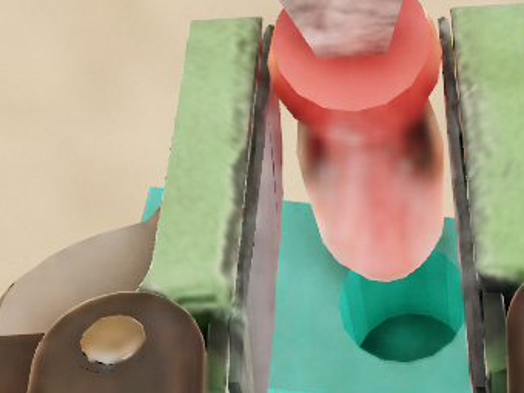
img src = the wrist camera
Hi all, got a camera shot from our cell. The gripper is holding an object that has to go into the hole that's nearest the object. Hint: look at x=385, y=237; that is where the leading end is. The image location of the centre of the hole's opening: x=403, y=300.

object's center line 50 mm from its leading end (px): x=359, y=90
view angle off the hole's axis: 23.1°
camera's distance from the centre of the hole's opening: 17.2 cm
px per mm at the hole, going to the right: 7.7
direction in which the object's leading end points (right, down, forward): [0.03, 0.37, 0.93]
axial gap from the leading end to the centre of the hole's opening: 2 mm
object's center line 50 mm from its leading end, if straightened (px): x=353, y=19
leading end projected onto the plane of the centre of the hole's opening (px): x=386, y=245
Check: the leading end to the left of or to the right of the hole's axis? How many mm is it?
left, 1 mm
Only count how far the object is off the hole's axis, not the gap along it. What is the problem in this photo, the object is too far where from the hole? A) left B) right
A
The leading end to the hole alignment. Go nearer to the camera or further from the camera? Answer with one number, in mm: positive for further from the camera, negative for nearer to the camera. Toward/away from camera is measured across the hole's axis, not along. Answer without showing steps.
-8
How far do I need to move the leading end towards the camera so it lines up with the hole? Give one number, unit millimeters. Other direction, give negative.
+8
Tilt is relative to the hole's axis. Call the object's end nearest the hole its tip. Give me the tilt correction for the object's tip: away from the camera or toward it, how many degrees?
Toward the camera, 9.2°
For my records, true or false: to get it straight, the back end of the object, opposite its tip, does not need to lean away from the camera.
False
